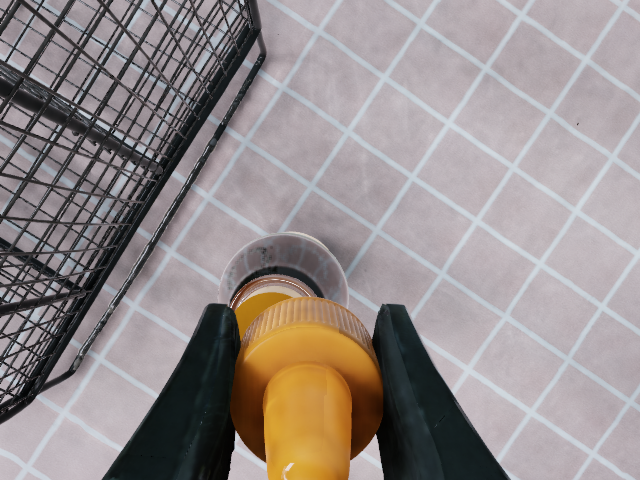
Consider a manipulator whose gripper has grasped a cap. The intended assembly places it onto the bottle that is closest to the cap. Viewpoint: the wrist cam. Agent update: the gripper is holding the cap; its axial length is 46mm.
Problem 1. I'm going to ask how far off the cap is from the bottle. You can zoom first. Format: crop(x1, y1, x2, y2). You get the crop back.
crop(130, 200, 410, 480)
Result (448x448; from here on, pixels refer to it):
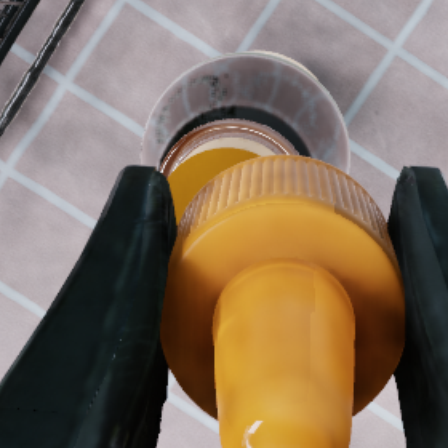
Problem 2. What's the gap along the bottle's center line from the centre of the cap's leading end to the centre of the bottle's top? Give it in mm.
Unclear when looking along the axis: probably 22 to 37 mm. A side view would settle it.
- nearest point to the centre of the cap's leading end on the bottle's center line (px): (211, 261)
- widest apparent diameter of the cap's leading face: 222 px
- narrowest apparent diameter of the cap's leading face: 213 px
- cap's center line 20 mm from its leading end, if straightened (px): (282, 311)
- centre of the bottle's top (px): (226, 218)
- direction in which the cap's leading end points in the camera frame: [-0.03, -0.11, 0.99]
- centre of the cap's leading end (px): (283, 262)
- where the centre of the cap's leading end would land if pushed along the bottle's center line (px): (283, 219)
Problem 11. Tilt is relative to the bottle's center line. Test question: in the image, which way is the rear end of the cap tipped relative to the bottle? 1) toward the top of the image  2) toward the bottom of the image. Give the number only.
2
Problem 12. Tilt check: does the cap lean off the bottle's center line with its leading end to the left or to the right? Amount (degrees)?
0 deg
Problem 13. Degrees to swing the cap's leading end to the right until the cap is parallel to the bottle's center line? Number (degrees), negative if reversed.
0
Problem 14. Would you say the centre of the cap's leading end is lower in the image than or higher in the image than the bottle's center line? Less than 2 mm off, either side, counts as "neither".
neither
